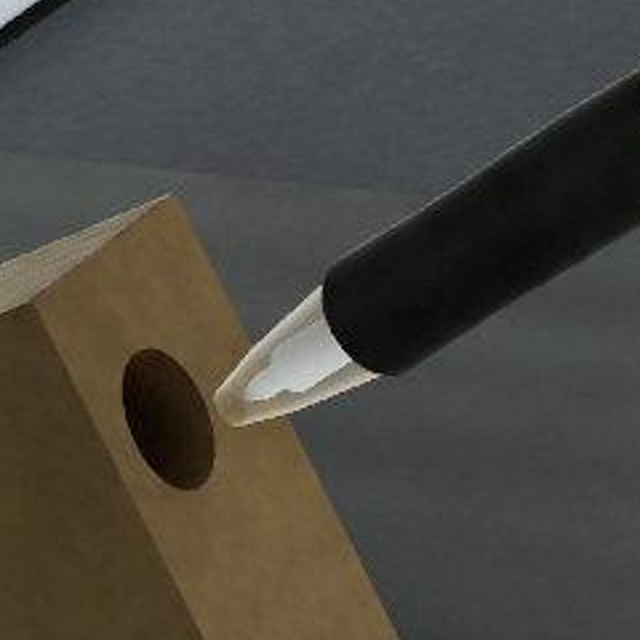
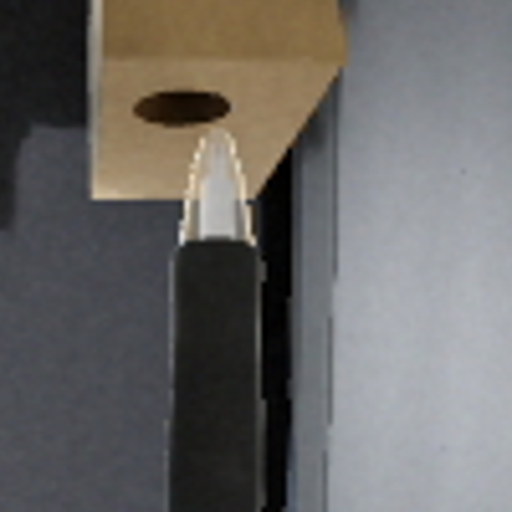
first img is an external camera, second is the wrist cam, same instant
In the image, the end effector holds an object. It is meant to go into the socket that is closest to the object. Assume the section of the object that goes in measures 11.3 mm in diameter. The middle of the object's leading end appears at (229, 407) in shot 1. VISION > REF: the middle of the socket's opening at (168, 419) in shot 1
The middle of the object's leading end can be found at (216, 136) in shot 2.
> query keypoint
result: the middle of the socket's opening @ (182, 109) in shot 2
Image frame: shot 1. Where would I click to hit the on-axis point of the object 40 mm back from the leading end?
(556, 199)
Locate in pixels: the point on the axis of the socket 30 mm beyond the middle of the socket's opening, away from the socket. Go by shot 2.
(190, 334)
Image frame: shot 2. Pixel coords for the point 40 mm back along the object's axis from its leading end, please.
(215, 433)
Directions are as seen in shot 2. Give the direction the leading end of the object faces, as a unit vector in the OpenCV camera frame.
[0.03, -0.97, 0.25]
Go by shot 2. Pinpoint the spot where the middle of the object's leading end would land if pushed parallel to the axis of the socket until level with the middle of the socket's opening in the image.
(215, 114)
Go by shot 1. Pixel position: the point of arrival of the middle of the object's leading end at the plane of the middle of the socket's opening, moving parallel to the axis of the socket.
(201, 418)
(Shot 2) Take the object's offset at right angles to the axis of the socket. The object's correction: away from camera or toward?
Toward the camera.
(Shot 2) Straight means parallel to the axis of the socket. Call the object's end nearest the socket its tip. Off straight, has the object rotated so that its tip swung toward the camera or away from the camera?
Away from the camera
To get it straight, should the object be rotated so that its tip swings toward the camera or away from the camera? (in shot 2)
Toward the camera
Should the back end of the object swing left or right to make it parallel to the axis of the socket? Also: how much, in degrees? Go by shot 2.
right, 2°
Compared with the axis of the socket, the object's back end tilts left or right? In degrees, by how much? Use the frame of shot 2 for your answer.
left, 2°
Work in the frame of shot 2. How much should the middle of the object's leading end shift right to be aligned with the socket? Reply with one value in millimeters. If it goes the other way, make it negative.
-4.4
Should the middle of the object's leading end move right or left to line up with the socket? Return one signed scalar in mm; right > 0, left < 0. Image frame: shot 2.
-4.4
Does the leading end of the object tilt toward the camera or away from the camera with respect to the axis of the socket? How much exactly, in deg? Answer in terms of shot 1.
away, 5°
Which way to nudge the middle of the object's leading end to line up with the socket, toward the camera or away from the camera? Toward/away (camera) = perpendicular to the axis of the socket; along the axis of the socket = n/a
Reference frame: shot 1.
toward
